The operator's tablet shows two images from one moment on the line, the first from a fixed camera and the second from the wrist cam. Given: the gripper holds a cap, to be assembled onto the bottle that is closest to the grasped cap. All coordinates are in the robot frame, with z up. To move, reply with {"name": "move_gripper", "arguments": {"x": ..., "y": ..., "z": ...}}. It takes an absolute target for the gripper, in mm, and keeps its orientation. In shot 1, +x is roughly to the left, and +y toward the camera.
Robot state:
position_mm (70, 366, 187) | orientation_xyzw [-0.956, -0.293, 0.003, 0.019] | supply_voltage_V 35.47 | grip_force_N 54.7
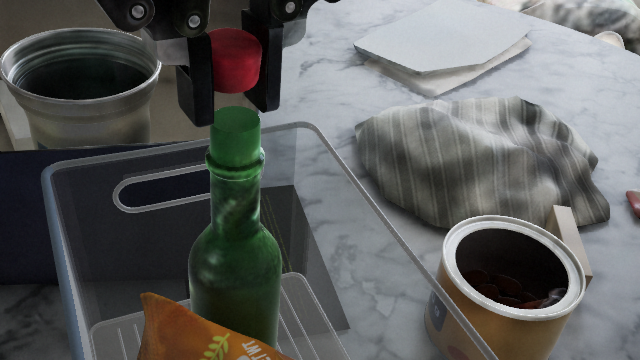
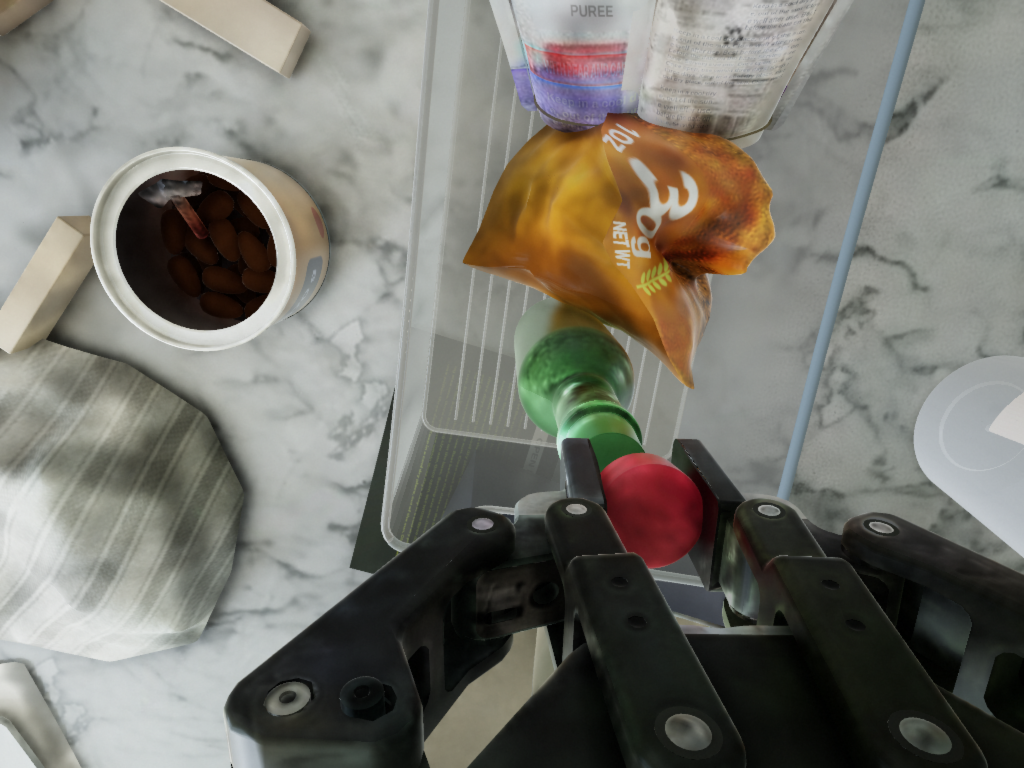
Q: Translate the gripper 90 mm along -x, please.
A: {"name": "move_gripper", "arguments": {"x": -20, "y": 366, "z": 187}}

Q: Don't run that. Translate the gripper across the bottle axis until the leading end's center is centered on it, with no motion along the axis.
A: {"name": "move_gripper", "arguments": {"x": 68, "y": 363, "z": 187}}
